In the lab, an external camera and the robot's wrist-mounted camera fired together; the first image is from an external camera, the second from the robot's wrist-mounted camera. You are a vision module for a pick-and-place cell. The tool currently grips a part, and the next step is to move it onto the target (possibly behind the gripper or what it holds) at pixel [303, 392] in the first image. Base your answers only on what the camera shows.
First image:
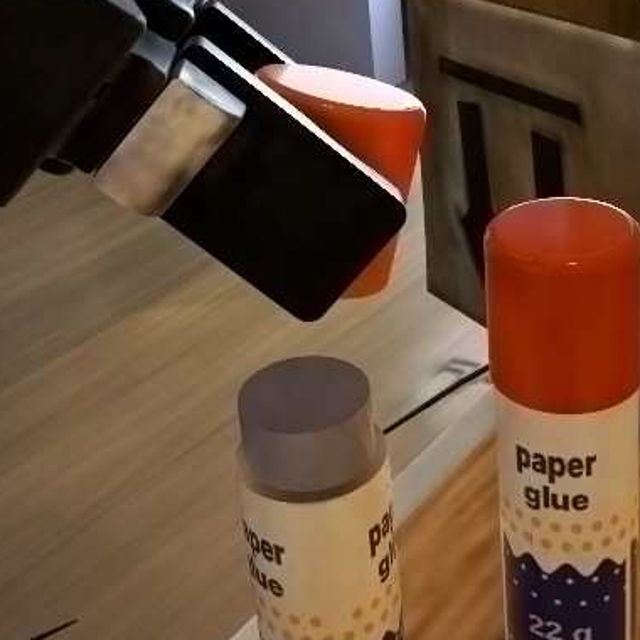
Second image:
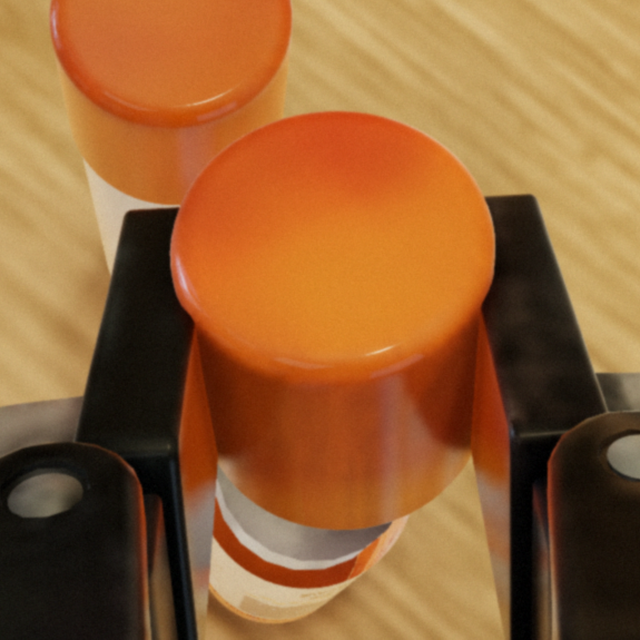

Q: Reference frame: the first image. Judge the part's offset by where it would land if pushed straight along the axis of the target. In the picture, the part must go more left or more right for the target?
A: More left

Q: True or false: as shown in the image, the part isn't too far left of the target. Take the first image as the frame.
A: True

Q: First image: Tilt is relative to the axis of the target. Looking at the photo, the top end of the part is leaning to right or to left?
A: right

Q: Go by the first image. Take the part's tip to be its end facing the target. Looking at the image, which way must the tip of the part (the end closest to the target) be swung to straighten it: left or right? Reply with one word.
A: right

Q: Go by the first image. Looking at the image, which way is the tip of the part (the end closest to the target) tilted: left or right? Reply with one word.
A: left

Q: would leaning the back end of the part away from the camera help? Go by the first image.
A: no

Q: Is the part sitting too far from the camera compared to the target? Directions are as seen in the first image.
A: No

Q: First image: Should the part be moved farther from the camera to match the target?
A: Yes
